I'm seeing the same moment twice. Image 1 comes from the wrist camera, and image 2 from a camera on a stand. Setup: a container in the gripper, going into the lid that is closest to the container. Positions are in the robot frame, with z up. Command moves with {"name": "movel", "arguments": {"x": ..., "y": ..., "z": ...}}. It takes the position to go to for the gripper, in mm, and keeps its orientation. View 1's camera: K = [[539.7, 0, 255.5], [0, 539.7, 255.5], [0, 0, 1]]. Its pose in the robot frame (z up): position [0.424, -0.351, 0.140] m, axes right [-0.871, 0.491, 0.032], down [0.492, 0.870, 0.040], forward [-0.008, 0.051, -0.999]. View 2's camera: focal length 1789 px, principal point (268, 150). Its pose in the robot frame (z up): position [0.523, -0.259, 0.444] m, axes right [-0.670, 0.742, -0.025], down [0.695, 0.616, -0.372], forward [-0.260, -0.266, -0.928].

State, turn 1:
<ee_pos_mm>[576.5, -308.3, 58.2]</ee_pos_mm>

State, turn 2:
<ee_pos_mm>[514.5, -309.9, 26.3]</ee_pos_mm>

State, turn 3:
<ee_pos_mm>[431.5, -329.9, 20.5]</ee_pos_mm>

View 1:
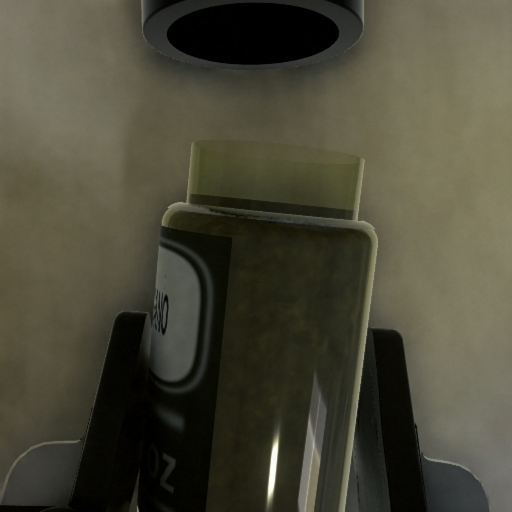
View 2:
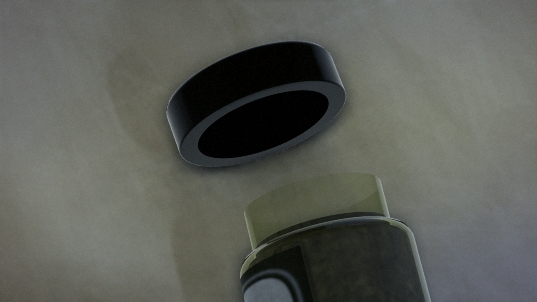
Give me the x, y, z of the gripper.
[431.5, -329.9, 20.5]

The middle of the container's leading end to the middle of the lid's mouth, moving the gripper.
{"name": "movel", "arguments": {"x": 424.1, "y": -353.0, "z": 17.4}}
